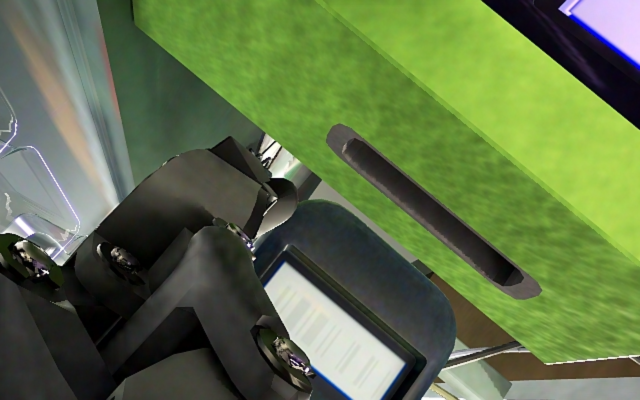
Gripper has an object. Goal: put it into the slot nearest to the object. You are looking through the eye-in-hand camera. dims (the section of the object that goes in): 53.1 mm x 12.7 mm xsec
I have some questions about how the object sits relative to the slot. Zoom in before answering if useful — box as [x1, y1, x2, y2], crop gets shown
[270, 40, 630, 400]
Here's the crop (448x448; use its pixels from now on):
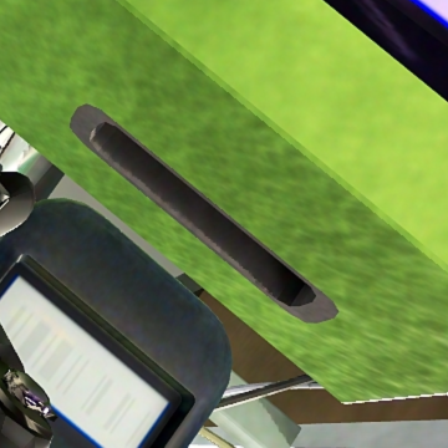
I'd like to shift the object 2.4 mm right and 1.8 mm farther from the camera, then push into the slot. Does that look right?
No. Tilt the object's rear end 5° closer to the camera, pivoting on its leading end. Twist it 8° counterclockwise, as seen from its rear end. Then make that move, and guide it straight in.
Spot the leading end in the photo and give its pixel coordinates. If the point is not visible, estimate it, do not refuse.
(150, 260)
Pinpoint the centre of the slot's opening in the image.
(199, 216)
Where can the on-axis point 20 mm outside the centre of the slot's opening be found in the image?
(143, 291)
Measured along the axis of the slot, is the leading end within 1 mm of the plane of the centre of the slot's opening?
no
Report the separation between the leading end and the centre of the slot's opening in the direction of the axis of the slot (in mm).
14.7 mm
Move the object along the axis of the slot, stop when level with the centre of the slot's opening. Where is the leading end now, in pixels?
(192, 206)
